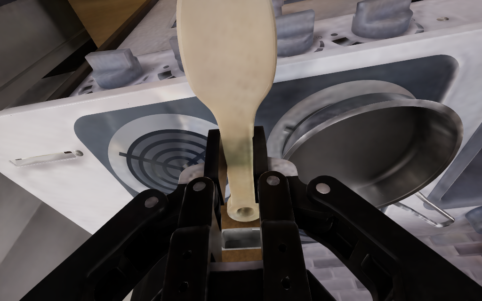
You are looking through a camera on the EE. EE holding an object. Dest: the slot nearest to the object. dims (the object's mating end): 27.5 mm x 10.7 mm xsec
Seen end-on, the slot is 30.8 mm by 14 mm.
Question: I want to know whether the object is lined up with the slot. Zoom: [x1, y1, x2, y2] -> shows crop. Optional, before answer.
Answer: [170, 70, 360, 260]
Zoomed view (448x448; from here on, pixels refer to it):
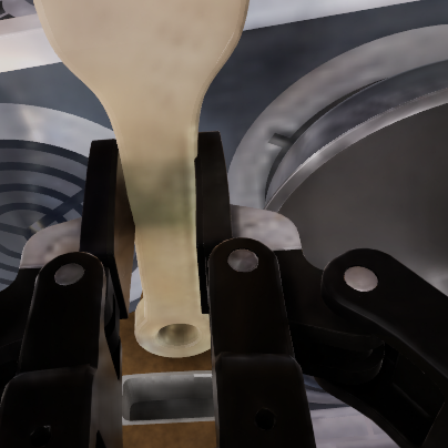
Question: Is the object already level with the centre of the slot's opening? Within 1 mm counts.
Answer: Yes
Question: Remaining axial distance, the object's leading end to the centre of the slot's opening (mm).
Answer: 0.8 mm
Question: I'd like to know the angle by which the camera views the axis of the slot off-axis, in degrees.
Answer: 24°
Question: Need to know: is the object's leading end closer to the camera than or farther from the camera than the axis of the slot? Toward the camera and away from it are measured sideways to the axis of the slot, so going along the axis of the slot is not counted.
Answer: Farther
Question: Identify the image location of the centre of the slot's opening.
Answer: [171, 396]
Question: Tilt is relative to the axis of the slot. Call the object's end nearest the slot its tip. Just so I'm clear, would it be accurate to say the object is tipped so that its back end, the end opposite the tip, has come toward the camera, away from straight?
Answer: No
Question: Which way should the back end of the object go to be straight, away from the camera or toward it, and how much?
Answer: Toward the camera, 3 degrees.
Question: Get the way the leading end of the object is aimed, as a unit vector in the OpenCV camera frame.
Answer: [0.07, 0.74, 0.67]
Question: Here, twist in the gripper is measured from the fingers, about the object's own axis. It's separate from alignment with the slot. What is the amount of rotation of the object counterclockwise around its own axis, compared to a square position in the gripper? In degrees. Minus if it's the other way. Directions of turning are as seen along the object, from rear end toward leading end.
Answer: 0
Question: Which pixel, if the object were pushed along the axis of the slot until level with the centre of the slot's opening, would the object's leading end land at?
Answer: [180, 347]
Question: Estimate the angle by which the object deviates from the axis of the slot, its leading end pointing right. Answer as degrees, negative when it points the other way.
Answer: -1
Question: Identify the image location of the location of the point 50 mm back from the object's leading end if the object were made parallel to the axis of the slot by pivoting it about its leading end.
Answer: [169, 254]
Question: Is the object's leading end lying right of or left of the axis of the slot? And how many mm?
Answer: Right, 5.1 mm
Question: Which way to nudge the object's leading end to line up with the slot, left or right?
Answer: Left
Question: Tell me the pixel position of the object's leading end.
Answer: [180, 345]
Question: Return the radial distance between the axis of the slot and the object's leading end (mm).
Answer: 17.1 mm
